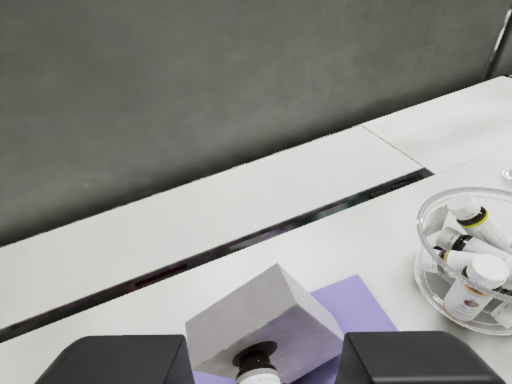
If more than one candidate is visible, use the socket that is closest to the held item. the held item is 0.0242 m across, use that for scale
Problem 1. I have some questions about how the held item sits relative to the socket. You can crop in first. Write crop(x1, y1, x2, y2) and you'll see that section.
crop(220, 284, 320, 384)
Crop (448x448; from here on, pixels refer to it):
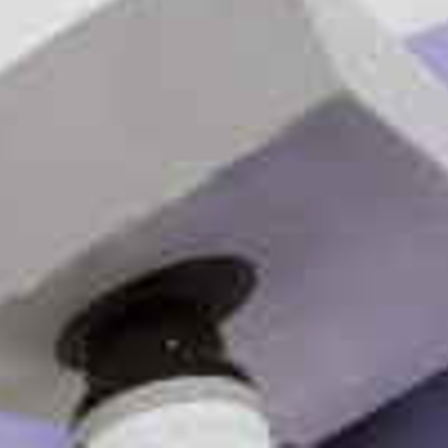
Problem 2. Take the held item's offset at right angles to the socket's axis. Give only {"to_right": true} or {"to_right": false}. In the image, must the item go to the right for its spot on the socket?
{"to_right": true}
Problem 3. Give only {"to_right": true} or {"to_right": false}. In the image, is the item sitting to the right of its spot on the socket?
{"to_right": false}
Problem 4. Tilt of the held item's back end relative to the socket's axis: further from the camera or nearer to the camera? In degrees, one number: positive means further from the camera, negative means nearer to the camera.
-7
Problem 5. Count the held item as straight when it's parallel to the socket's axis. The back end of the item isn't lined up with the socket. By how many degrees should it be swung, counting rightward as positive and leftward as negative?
+8°
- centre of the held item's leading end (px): (151, 336)
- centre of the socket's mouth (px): (157, 315)
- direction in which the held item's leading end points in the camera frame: [-0.18, -0.52, 0.83]
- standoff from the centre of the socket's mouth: 2.1 mm
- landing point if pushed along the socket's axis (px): (146, 319)
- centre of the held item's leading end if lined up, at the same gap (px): (162, 331)
